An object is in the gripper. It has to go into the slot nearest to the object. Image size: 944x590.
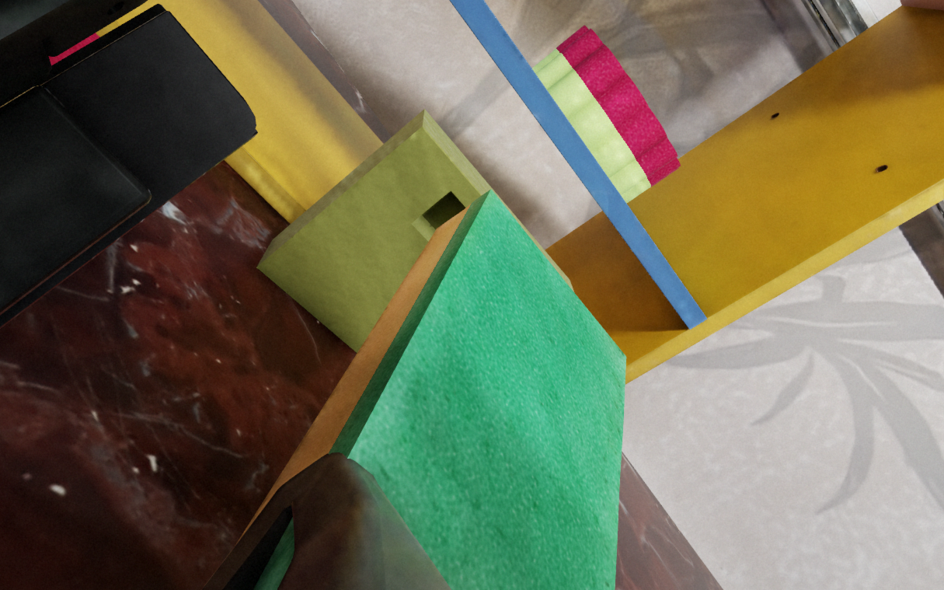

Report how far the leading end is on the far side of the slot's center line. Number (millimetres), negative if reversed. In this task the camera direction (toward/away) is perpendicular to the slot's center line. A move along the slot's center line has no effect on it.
-28.9

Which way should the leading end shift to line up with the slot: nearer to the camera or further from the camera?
further

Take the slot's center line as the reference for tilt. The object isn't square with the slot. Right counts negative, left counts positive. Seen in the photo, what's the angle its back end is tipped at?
17°

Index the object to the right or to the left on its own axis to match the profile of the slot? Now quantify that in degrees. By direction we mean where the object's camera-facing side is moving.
1° right

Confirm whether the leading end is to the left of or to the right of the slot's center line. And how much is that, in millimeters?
17.1 mm right

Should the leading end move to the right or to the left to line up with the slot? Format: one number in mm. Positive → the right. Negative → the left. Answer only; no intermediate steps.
-17.1

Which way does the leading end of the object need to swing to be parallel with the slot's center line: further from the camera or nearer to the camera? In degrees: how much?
1° further

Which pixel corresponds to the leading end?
(535, 292)

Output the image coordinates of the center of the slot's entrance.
(481, 262)

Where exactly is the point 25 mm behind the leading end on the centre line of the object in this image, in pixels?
(520, 344)

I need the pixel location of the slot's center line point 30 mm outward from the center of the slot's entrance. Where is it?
(485, 297)

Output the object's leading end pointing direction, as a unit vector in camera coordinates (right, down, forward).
[0.23, -0.55, 0.80]

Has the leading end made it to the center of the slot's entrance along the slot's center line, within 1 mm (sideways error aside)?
no

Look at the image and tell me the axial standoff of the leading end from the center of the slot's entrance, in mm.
79.6

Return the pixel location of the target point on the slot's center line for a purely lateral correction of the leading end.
(494, 375)

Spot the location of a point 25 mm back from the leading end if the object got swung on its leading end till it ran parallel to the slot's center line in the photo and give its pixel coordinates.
(547, 340)

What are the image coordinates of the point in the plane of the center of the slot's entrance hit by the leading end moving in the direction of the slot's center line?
(510, 195)
